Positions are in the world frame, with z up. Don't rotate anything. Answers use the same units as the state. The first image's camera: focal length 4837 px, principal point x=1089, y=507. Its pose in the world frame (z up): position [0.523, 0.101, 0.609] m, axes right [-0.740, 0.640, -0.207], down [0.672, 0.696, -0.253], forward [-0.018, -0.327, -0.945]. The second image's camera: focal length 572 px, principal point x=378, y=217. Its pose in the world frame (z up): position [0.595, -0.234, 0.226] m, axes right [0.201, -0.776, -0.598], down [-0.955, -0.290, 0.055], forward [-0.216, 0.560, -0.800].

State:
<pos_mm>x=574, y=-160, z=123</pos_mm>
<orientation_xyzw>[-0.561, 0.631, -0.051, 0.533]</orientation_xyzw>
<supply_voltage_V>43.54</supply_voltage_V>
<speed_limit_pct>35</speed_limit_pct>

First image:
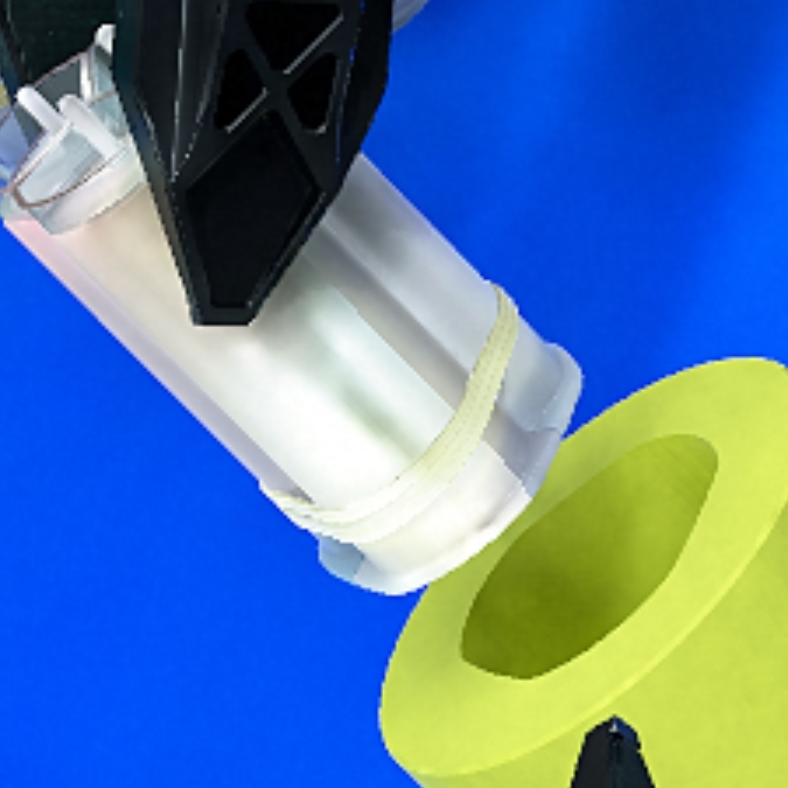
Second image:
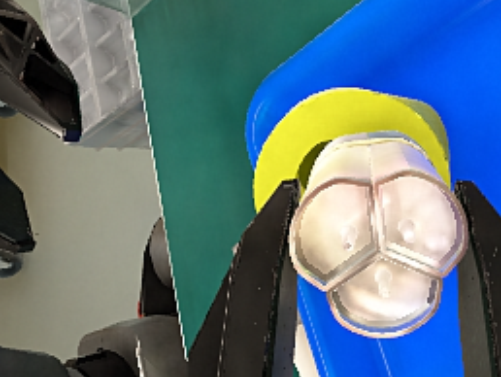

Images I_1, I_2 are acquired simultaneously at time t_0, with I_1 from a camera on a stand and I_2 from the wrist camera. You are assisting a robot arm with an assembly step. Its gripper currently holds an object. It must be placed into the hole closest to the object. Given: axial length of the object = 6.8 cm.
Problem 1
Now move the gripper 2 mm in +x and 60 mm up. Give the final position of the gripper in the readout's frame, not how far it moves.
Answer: x=576, y=-160, z=183

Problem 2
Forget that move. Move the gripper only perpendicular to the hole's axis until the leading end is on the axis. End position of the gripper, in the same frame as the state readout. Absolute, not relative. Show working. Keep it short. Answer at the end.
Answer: Now at x=574, y=-160, z=123
Move by x=-5, y=3, z=3
x: 574 - 5 = 569
y: -160 + 3 = -157
z: 123 + 3 = 126
=> x=569, y=-157, z=126
